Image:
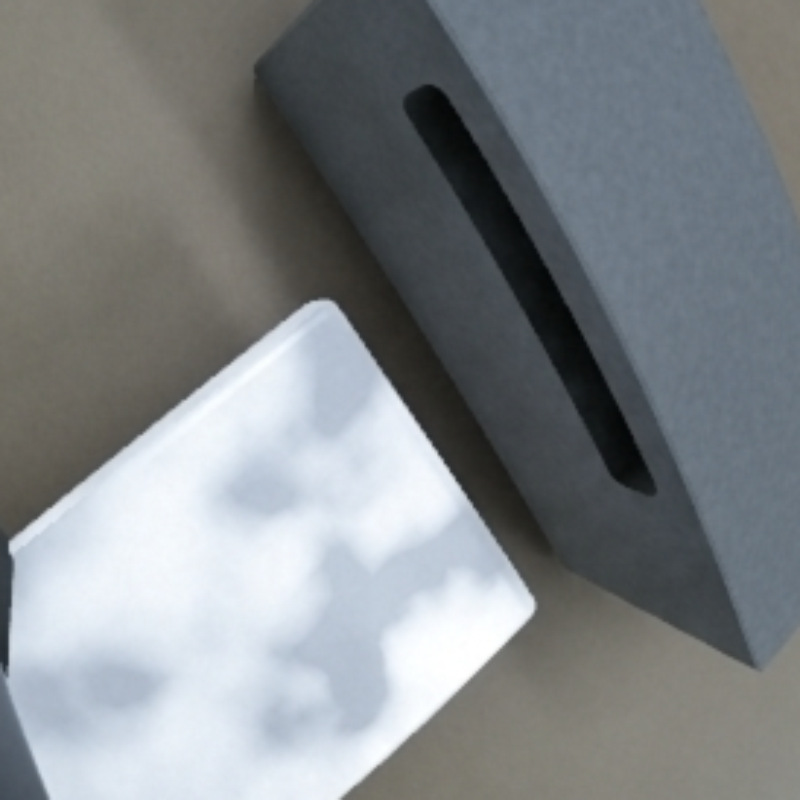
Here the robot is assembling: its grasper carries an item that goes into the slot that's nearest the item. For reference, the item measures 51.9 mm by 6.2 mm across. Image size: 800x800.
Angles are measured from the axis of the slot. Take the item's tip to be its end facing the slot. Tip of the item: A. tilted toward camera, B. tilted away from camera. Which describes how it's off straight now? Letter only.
B
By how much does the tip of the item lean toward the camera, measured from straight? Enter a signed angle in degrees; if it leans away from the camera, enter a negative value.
-5°
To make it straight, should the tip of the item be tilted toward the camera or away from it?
The tip should be tilted 5° toward the camera.
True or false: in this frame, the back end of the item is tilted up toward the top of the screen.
False
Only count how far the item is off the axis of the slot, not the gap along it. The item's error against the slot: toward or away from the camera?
Away
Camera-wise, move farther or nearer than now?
Nearer
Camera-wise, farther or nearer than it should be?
Farther
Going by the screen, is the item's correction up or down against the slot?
The correction is up on the screen.
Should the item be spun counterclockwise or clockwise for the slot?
Clockwise
